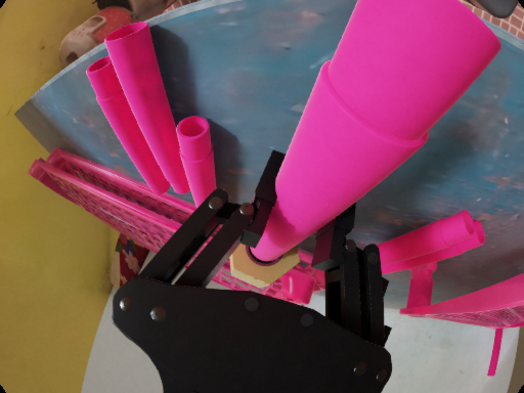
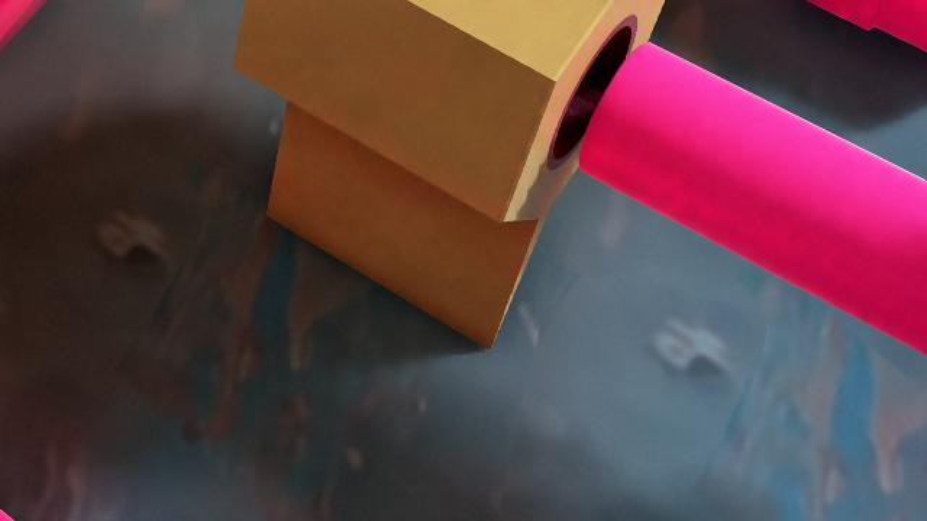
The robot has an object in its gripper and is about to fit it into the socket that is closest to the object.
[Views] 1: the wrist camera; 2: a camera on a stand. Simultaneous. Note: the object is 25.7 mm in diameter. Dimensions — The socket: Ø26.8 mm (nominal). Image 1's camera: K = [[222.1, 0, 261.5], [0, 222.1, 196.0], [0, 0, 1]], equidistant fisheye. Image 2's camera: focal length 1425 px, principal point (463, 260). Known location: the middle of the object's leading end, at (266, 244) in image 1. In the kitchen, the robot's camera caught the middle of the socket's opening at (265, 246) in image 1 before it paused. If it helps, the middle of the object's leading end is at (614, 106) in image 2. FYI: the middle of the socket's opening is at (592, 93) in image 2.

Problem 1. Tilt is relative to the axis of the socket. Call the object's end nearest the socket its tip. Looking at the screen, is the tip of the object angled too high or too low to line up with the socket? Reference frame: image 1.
Too high

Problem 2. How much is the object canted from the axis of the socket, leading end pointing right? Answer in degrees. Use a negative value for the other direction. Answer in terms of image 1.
+1

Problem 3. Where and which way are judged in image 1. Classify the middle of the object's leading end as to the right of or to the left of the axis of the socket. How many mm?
Right, 0.2 mm
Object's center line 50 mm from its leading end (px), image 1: (281, 227)
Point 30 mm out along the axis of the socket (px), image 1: (273, 236)
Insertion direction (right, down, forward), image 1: [-0.16, 0.43, 0.89]
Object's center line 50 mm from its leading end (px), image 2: (870, 239)
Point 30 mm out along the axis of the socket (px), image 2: (740, 174)
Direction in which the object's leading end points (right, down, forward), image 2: [-0.84, -0.48, 0.26]
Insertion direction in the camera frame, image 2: [-0.84, -0.50, 0.22]
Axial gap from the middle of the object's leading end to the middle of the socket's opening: 4.5 mm
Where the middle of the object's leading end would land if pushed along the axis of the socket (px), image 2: (592, 94)
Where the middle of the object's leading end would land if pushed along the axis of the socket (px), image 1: (265, 245)
